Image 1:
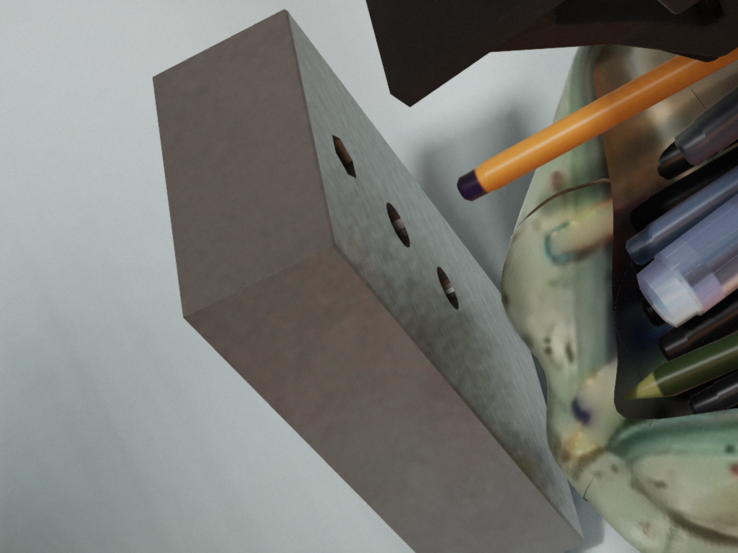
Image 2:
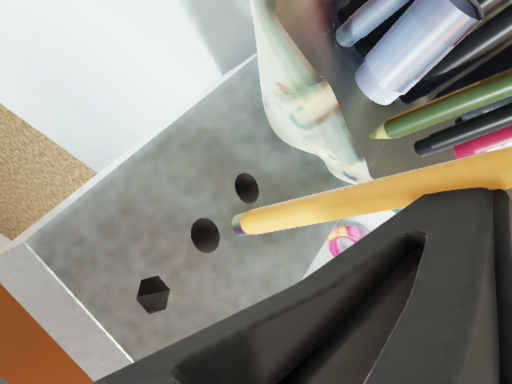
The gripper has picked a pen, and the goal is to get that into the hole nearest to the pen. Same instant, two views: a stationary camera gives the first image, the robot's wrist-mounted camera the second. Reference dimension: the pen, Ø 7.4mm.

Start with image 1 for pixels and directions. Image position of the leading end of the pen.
(461, 191)
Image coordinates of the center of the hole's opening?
(398, 225)
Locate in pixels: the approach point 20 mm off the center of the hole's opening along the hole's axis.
(472, 189)
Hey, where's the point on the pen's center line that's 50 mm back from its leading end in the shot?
(646, 90)
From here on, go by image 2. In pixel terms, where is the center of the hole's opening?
(205, 235)
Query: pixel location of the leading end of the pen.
(237, 225)
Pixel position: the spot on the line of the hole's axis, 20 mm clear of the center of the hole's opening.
(244, 222)
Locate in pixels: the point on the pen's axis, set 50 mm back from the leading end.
(366, 197)
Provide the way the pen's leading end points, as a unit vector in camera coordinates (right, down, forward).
[-0.63, 0.18, 0.76]
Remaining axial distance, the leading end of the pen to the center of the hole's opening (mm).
18 mm
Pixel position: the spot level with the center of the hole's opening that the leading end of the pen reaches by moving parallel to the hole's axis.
(203, 236)
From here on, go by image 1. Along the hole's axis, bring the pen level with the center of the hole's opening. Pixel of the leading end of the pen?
(396, 222)
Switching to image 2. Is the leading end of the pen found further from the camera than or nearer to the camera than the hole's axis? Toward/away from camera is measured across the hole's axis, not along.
nearer
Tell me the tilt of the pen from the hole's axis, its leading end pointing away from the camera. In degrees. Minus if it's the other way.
5
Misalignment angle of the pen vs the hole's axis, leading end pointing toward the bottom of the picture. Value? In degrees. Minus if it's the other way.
-4
